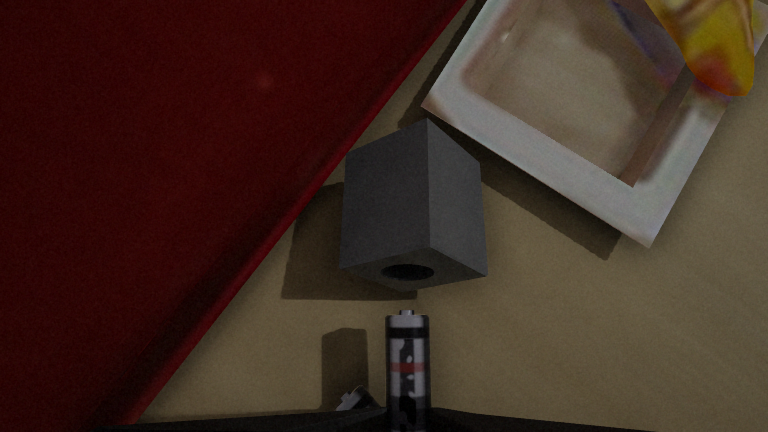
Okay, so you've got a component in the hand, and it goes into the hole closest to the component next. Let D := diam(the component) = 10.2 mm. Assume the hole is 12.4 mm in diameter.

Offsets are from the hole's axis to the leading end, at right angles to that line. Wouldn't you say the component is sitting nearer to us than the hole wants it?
No
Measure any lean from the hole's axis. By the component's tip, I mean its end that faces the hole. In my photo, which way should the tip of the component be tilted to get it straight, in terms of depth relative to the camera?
Away from the camera
